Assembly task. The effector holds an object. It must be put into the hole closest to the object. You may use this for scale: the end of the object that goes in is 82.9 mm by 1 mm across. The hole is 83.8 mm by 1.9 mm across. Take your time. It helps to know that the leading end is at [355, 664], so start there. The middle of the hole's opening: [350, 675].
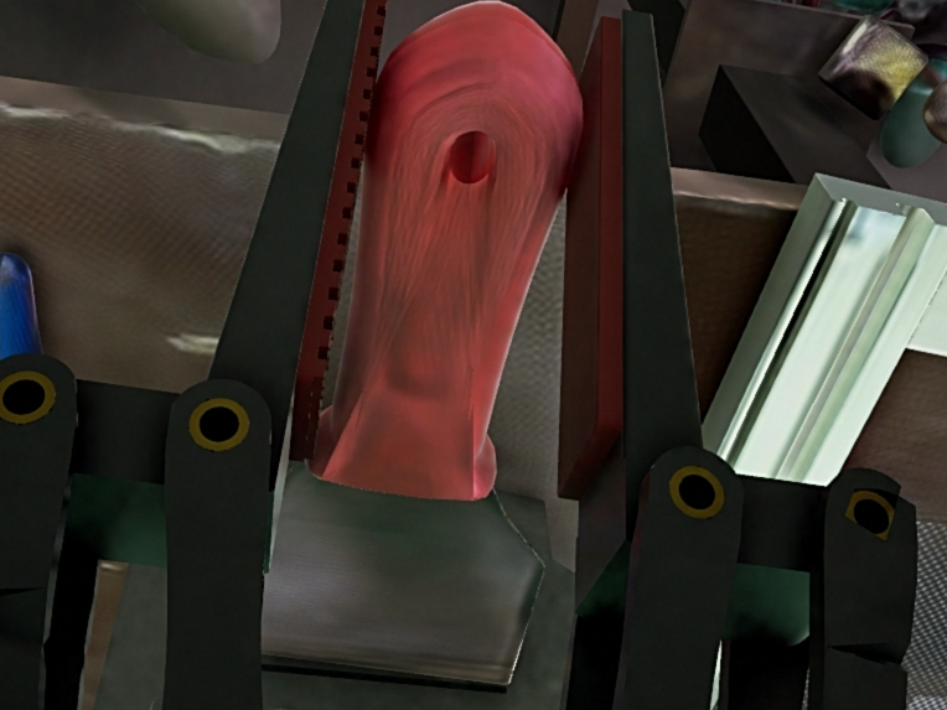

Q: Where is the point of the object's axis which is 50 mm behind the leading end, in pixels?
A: [374, 573]

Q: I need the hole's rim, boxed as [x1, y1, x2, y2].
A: [189, 659, 506, 691]

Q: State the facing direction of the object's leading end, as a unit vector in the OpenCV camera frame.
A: [-0.17, 0.67, 0.72]

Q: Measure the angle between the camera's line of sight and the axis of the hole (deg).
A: 23 deg

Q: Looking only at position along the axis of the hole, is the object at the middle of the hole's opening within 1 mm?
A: yes

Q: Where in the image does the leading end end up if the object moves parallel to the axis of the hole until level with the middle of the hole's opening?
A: [354, 665]

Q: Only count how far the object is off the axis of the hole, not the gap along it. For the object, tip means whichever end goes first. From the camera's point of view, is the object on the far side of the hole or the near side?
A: The far side

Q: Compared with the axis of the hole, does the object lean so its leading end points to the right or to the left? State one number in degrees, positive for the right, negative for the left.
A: 0

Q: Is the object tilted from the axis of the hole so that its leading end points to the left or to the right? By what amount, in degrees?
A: 0 deg

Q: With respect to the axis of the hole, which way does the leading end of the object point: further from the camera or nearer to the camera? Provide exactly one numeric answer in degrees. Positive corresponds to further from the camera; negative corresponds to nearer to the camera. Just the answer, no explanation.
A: -1

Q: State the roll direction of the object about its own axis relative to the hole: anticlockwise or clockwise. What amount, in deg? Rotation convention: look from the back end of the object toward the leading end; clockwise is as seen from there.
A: clockwise, 2 deg

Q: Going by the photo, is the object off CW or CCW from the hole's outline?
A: It's off 2° CW.
